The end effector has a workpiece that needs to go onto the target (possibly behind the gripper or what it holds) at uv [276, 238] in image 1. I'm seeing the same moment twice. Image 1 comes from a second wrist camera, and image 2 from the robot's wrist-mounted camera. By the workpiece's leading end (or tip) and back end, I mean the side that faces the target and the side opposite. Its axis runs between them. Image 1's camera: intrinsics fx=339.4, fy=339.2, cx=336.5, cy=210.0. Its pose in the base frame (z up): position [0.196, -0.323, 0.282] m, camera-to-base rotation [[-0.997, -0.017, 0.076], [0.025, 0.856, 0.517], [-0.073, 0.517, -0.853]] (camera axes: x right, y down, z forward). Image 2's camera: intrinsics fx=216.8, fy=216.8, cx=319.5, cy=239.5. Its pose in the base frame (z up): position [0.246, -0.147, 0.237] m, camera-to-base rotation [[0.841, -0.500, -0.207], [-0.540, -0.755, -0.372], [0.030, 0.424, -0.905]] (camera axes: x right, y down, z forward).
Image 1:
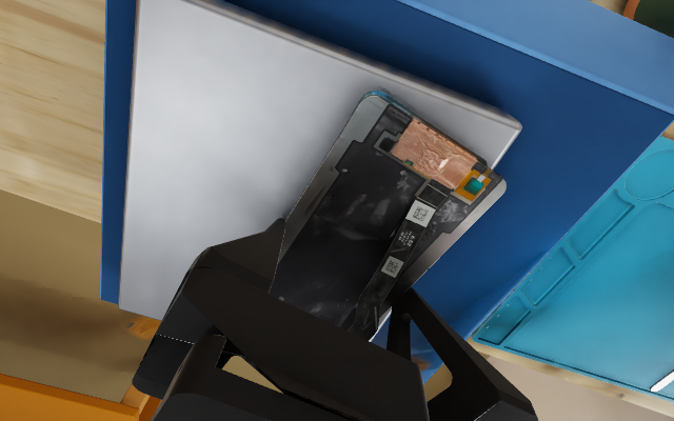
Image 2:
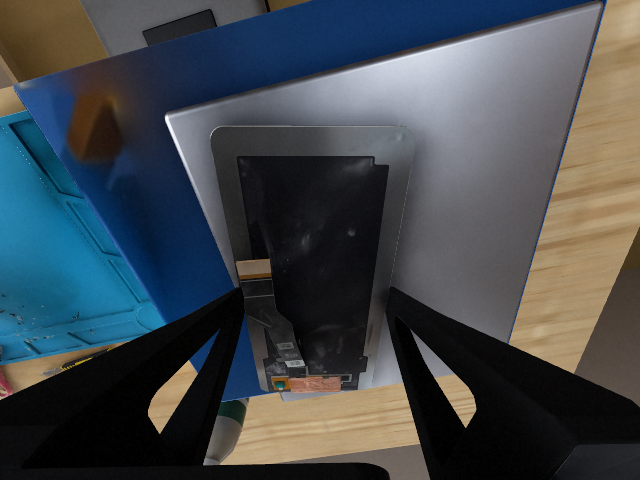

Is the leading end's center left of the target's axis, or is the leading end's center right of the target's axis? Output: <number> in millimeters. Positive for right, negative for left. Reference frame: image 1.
36
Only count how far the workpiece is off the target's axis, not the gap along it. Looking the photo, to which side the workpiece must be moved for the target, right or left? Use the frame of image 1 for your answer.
Left
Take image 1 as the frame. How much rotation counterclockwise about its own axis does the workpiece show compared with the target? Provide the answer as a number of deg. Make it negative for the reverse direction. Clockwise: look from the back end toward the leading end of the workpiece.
-10
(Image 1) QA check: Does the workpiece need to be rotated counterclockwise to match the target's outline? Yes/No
Yes
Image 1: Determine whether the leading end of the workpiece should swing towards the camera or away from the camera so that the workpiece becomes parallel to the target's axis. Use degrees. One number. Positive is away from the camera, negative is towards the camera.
-1
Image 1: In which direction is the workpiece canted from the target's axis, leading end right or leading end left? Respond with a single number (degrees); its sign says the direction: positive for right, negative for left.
-1
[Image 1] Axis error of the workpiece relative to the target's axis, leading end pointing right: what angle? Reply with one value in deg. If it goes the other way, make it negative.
-1
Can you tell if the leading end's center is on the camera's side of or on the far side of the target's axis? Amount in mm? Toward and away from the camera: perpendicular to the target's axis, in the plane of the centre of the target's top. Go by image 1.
3 mm to the far side
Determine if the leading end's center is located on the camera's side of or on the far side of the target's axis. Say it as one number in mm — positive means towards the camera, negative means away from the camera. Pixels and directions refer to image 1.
-3
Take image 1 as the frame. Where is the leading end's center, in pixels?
x=343, y=262
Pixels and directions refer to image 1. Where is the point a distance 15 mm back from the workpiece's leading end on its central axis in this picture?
x=342, y=282
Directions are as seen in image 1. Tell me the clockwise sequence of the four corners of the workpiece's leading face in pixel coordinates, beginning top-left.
x=370, y=83, x=513, y=179, x=326, y=368, x=219, y=322
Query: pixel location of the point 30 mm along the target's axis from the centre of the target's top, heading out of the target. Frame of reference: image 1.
x=260, y=279
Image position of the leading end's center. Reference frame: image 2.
x=315, y=298
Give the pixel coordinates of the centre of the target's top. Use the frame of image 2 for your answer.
x=382, y=279
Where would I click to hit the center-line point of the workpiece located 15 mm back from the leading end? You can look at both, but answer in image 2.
x=315, y=321
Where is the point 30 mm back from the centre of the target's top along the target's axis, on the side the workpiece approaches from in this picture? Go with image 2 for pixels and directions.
x=404, y=324
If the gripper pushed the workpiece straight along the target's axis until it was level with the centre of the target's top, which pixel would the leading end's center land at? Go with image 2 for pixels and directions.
x=315, y=294
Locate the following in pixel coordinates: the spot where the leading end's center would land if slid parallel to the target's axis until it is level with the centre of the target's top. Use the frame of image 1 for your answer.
x=343, y=258
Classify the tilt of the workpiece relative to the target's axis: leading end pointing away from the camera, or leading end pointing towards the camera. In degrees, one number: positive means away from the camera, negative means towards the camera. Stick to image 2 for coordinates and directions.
-1
